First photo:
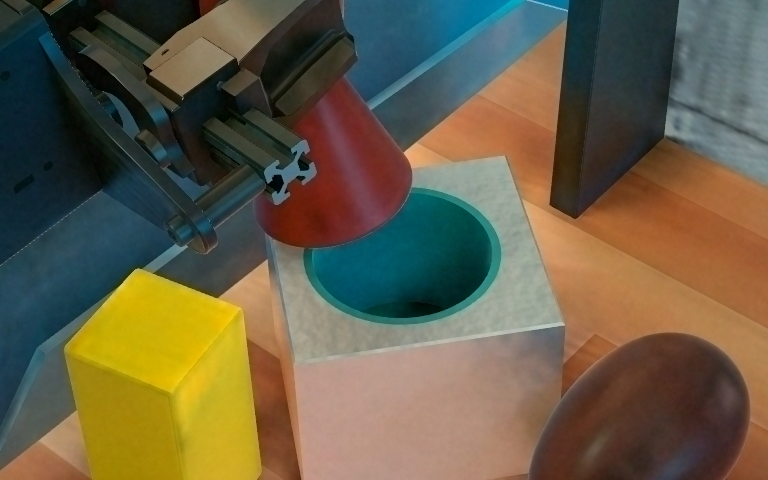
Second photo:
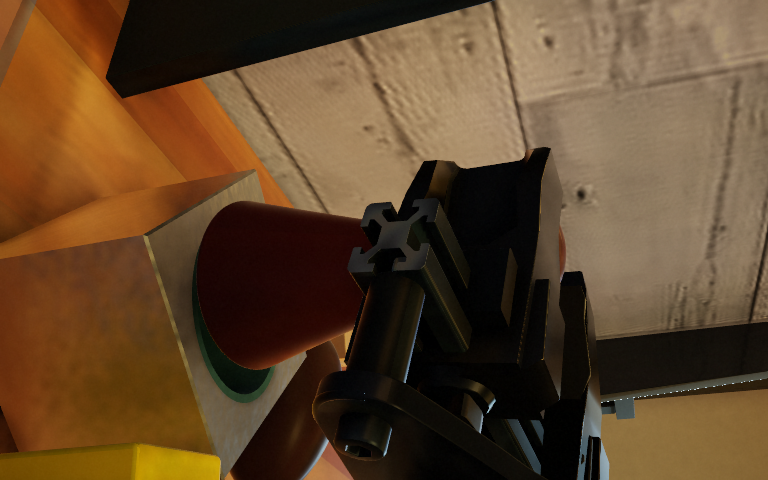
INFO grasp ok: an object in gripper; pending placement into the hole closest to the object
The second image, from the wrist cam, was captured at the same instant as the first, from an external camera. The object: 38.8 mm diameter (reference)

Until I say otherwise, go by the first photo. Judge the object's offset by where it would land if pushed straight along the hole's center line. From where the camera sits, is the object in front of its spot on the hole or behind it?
behind
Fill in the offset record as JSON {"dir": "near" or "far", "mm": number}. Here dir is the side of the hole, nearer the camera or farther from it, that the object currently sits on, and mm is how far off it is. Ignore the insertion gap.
{"dir": "far", "mm": 8.8}
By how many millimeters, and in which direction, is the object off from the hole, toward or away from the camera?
8.8 mm away from the camera
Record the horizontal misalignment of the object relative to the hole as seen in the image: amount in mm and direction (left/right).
15.7 mm left
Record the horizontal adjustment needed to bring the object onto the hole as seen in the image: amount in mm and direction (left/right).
15.7 mm right
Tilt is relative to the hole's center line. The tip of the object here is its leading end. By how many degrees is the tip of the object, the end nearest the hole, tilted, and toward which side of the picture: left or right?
11° to the right
